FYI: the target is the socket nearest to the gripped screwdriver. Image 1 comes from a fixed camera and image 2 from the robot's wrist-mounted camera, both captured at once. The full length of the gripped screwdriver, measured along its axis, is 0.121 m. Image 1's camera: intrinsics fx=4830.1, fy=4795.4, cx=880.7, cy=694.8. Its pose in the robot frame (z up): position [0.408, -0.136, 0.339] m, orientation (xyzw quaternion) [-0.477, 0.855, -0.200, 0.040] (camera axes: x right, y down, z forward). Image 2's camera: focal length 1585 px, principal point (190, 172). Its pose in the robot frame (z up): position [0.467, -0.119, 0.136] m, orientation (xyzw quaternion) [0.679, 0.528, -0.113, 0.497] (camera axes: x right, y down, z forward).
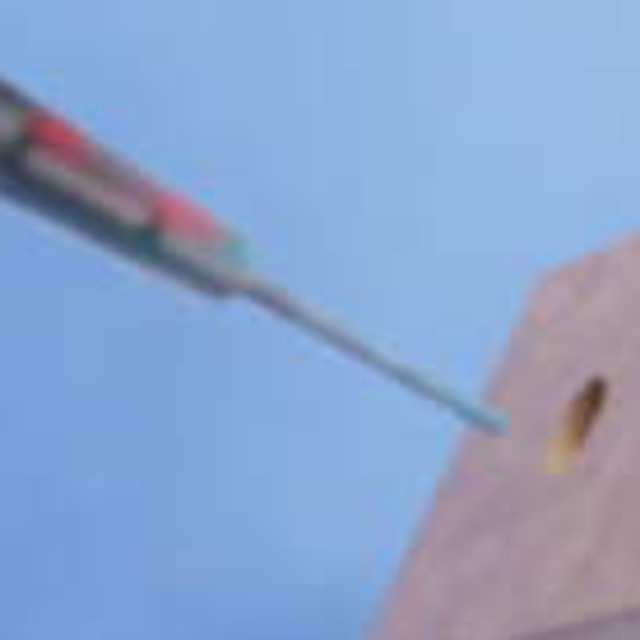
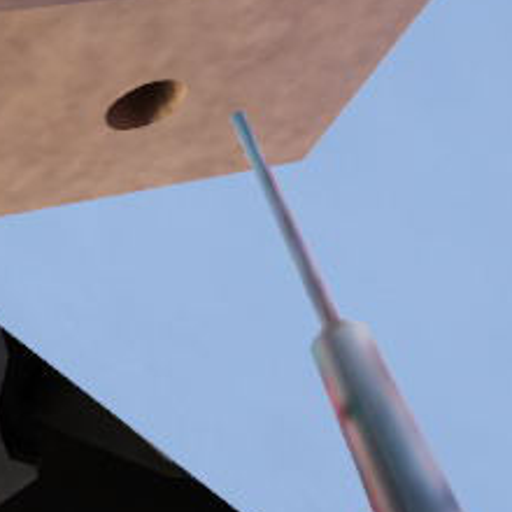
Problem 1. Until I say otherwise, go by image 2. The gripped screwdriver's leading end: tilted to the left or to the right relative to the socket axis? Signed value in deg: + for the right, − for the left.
-1

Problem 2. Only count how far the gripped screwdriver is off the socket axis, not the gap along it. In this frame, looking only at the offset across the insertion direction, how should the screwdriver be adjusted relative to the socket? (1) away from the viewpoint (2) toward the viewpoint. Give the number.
2

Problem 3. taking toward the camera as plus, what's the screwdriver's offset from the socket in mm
-3.6 mm
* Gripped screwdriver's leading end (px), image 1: (499, 427)
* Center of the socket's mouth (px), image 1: (574, 426)
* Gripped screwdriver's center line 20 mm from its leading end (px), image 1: (217, 266)
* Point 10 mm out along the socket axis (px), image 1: (434, 343)
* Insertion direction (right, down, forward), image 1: [0.80, 0.47, 0.36]
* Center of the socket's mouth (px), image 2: (145, 105)
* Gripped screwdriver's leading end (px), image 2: (236, 114)
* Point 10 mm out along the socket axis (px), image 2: (192, 220)
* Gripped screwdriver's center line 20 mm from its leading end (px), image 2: (341, 346)
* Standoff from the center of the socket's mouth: 2.1 mm
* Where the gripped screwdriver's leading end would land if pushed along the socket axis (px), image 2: (226, 92)
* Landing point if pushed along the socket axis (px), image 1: (528, 444)

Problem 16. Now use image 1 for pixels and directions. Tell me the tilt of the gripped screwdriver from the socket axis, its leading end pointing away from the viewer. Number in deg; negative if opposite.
0
